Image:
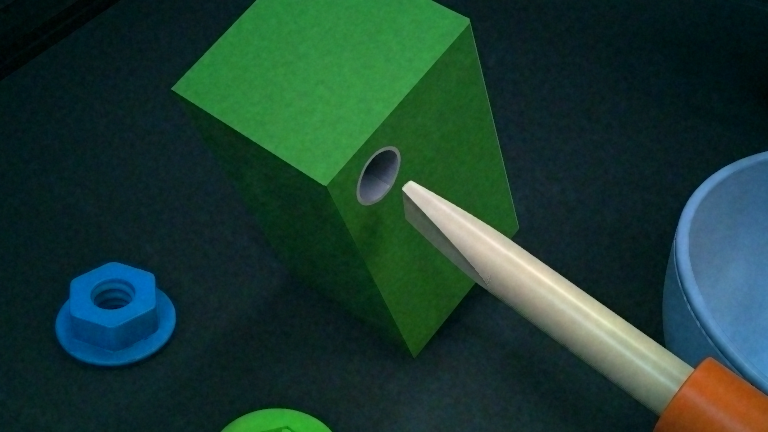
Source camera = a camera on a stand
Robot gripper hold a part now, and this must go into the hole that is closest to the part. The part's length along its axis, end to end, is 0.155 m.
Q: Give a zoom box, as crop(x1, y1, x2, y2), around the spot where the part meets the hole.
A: crop(320, 80, 610, 370)
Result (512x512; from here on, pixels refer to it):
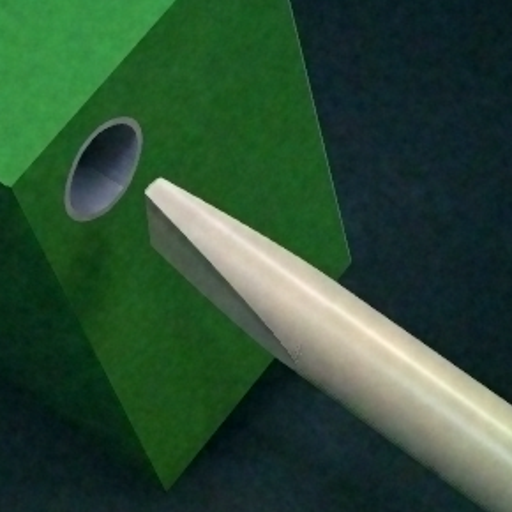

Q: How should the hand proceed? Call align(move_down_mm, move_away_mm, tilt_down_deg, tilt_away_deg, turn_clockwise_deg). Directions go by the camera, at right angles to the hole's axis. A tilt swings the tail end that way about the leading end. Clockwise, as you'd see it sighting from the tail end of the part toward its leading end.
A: align(-1.2, -5.0, -4, -4, 0)

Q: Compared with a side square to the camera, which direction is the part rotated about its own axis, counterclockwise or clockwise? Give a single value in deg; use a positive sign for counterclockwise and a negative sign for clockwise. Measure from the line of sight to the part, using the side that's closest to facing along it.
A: -24

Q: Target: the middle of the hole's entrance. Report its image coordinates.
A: (104, 169)

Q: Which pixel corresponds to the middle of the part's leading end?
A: (153, 210)

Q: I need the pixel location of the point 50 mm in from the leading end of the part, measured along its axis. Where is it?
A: (457, 428)

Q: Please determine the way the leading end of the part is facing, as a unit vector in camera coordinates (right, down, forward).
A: [-0.74, -0.54, 0.41]

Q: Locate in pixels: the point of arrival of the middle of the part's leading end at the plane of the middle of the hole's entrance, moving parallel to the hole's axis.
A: (114, 186)

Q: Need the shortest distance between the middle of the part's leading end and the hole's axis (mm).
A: 5 mm
